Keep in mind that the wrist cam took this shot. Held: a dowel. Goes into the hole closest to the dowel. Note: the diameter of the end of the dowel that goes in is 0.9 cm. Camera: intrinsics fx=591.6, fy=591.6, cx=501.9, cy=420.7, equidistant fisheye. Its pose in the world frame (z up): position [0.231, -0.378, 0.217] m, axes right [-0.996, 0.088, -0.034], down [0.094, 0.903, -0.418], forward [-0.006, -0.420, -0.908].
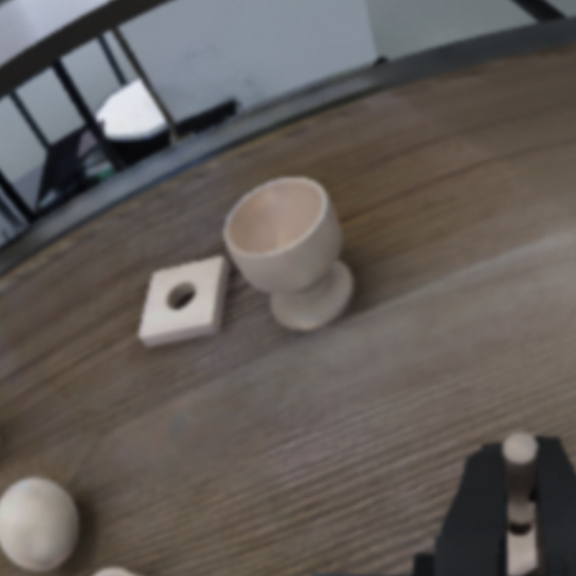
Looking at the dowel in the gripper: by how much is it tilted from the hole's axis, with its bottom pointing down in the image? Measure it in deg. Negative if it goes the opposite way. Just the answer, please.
3

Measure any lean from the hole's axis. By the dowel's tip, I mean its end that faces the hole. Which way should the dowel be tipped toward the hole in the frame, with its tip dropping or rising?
rising

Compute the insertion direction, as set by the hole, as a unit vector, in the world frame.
[0.00, 0.00, -1.00]

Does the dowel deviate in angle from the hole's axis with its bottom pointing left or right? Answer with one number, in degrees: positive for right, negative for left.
0

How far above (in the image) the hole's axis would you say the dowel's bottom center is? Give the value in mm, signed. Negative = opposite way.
0

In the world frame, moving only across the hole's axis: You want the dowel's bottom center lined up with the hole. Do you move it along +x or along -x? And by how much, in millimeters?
0 mm

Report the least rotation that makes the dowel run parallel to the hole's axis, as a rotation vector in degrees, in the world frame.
[-3, 0, 0]

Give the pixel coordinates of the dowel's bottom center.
[520, 511]

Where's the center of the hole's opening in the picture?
[519, 522]

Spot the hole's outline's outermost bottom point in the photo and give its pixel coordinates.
[519, 535]

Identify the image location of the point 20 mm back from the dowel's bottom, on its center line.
[520, 488]

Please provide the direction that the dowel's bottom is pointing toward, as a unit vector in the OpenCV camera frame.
[0.04, 0.47, 0.88]

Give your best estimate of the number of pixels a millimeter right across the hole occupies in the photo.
2.9

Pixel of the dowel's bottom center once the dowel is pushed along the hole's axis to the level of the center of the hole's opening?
[521, 522]
